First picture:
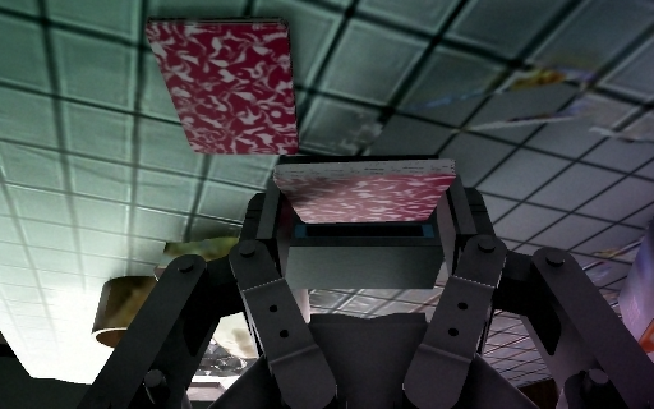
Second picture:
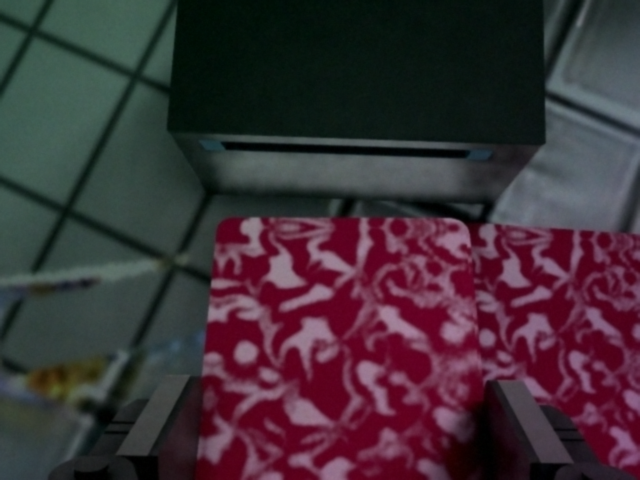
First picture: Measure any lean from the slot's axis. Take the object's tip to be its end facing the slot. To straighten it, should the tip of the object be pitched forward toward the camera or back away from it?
The tip should be pitched forward toward the camera.
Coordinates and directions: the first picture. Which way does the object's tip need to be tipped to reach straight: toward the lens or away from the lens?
Toward the lens, by 19°.
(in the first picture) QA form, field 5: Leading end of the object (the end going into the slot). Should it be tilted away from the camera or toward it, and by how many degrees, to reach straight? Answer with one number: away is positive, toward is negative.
-19°
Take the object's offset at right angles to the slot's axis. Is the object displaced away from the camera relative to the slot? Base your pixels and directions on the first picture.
No
